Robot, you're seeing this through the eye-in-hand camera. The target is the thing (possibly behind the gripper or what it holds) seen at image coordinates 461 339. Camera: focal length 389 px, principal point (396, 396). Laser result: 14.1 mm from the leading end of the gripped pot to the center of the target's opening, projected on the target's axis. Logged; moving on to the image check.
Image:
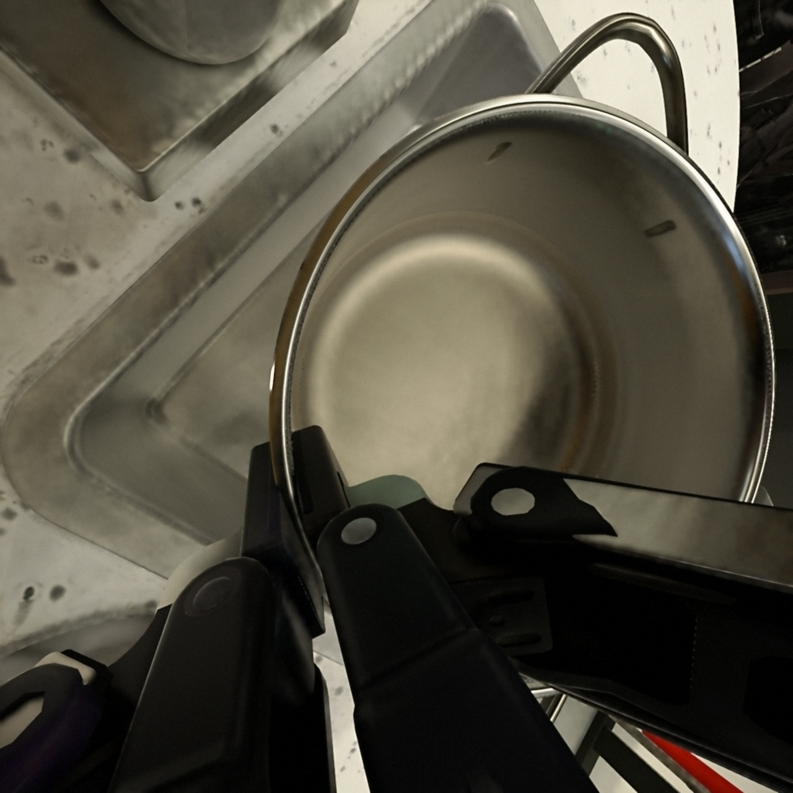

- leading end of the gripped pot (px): (455, 393)
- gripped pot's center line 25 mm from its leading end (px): (491, 399)
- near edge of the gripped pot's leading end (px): (309, 393)
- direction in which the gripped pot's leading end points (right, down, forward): [-0.30, -0.07, 0.95]
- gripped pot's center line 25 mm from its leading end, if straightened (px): (502, 400)
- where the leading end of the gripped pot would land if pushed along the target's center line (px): (434, 390)
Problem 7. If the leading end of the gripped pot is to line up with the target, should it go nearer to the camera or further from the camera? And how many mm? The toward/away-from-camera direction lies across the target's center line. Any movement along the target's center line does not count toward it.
further, 12 mm
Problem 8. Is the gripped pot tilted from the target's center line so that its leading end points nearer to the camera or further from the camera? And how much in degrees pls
further, 9 degrees
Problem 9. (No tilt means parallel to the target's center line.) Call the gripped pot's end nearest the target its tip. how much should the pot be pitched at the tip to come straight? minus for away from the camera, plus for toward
+9°
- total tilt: 9 degrees
